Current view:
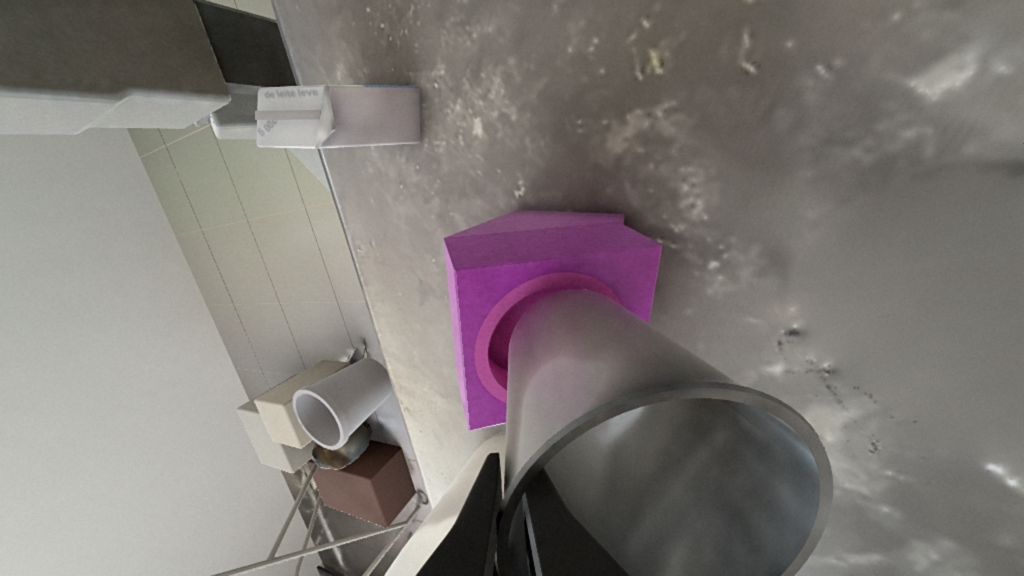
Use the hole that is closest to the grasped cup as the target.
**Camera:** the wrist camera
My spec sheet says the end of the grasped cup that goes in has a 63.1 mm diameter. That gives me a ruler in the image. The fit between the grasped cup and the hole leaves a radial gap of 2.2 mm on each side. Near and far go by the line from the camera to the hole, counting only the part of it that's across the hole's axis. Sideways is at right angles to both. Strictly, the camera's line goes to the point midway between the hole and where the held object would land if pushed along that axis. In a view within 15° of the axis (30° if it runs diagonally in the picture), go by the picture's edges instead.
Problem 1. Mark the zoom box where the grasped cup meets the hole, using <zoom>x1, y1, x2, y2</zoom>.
<zoom>370, 36, 910, 576</zoom>
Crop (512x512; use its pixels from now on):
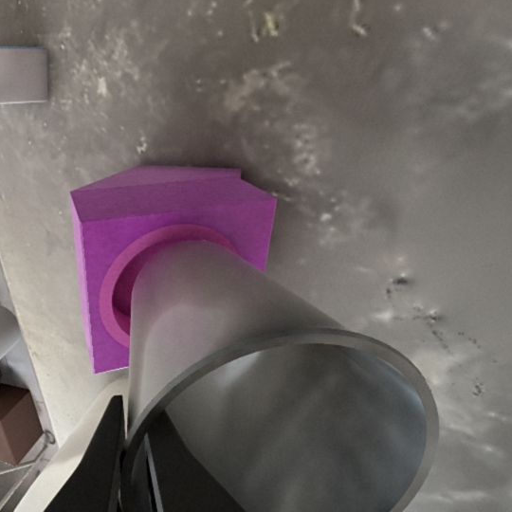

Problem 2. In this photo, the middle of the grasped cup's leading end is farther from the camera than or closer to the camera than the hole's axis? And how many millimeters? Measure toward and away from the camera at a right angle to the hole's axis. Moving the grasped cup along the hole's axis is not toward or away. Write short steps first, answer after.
Leading end at (189, 293), hole at (173, 293)
Gap along the axis ≈ 9.6 mm
Pushed straight in, it lands at (182, 283)
Its miss has a component of 4.0 px closer to the camera
Scale that way ≈ 1.46 px/mm
Offset = 4.0 / 1.46 = 2.7 mm
Final answer: Closer, 2.7 mm

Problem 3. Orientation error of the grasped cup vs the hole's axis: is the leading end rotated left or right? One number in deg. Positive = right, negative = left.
5

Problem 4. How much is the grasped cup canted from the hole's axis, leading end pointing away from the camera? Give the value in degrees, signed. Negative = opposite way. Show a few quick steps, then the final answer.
Leading end at (189, 293)
50 mm back along its center line: (220, 354)
If it were straight, that would be at (241, 365)
The difference has a component of 17.3 px closer to the camera
At about 1.73 px/mm, that's 17.3 / 1.73 = 10.0 mm
Its back end leans asin(10.0 / 50) = 12° that way, so its leading end points farther from the camera
Final answer: 12

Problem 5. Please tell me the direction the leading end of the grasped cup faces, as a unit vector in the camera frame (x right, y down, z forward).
[-0.09, -0.31, 0.95]
